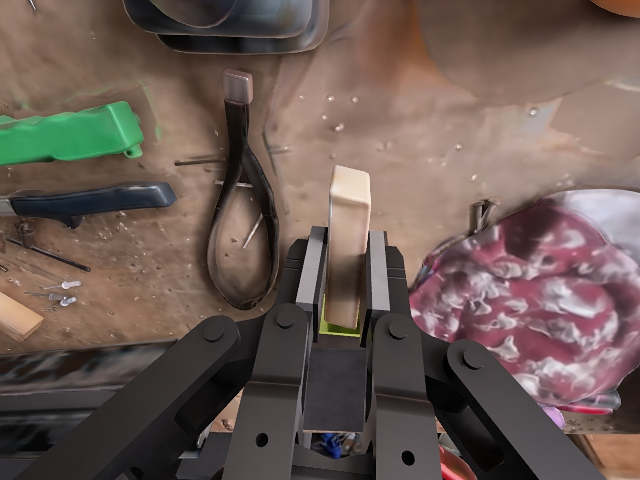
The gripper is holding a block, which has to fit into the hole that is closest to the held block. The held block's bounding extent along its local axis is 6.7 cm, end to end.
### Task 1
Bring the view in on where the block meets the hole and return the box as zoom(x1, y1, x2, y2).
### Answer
zoom(190, 150, 470, 430)
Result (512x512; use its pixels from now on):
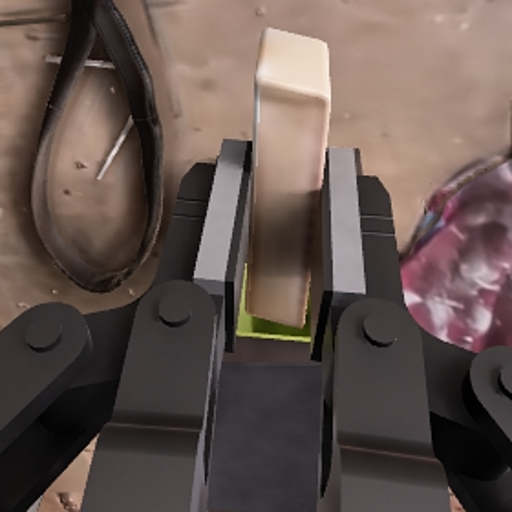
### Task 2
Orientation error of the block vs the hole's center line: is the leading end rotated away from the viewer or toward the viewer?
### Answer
away
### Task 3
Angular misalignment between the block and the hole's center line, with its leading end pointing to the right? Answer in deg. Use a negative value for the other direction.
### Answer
-8
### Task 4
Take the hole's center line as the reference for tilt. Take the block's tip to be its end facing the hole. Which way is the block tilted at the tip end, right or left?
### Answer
Left
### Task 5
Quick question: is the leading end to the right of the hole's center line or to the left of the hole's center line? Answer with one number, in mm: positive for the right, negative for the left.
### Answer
0.4
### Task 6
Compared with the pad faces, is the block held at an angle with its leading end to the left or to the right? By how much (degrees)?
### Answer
0°
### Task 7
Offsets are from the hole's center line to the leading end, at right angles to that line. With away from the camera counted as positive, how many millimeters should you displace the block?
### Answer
2.1 mm
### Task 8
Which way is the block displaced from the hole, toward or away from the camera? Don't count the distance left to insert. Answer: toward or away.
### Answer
toward
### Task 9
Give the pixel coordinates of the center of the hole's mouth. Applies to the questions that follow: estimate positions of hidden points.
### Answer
(275, 298)
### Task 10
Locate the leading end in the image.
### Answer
(276, 294)
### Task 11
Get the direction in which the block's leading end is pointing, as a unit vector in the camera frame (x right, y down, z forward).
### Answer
[-0.02, 0.77, 0.64]
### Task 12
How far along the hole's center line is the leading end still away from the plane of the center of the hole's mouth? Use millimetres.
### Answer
3.2 mm
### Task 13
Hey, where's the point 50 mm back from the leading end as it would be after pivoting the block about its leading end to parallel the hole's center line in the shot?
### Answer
(256, 111)
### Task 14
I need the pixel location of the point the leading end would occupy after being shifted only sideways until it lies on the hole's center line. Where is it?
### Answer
(274, 289)
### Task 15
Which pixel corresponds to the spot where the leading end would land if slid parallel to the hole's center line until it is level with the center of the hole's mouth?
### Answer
(277, 304)
